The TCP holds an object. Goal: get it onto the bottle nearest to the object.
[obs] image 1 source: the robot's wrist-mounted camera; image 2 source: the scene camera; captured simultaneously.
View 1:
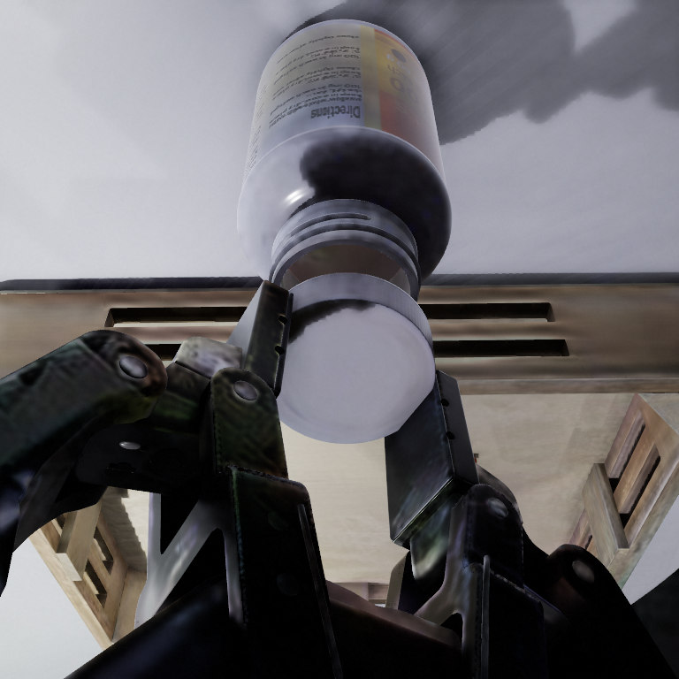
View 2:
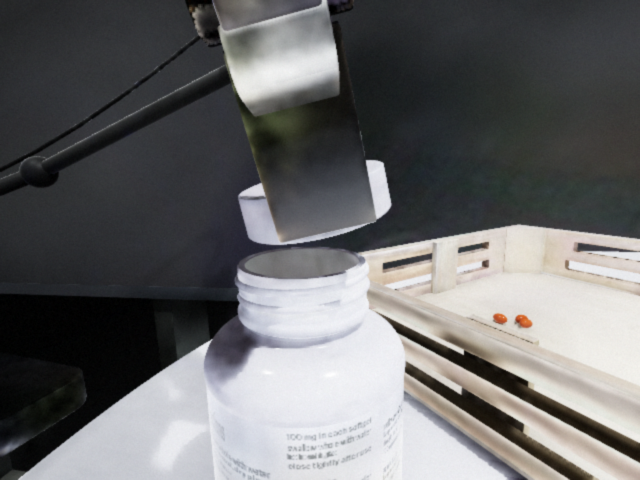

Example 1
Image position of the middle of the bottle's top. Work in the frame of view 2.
(302, 260)

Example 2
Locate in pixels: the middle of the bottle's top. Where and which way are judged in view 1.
(345, 296)

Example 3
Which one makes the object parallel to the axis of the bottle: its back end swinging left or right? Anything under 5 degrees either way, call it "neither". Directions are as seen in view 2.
right

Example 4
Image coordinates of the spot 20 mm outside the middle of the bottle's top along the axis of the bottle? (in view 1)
(345, 359)

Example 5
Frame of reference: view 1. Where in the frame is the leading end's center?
(346, 348)

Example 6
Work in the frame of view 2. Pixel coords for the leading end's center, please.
(318, 217)

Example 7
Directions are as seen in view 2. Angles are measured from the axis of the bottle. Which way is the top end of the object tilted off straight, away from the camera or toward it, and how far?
Toward the camera, 7 degrees

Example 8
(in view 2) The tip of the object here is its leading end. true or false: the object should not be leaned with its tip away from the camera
true

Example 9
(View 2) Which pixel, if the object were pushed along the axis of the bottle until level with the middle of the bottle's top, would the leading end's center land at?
(319, 257)

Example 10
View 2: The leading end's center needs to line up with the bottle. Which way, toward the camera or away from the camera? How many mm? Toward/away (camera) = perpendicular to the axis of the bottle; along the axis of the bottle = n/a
2.9 mm toward

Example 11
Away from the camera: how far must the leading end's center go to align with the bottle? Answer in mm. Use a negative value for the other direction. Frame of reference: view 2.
-2.9

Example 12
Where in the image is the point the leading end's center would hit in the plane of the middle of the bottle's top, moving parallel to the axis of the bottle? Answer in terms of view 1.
(345, 314)

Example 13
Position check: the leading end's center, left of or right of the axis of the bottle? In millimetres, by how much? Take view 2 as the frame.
4.9 mm right

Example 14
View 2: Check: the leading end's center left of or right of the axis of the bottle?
right

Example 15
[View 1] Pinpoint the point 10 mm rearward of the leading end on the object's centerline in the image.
(345, 373)

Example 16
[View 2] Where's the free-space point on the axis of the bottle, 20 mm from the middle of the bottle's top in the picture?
(299, 186)

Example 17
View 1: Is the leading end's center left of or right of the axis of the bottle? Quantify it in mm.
0.1 mm right

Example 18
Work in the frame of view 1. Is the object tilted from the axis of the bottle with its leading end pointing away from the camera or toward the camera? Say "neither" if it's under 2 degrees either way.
away

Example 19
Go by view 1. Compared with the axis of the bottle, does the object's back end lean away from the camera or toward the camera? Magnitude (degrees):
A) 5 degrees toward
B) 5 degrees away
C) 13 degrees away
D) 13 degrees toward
D
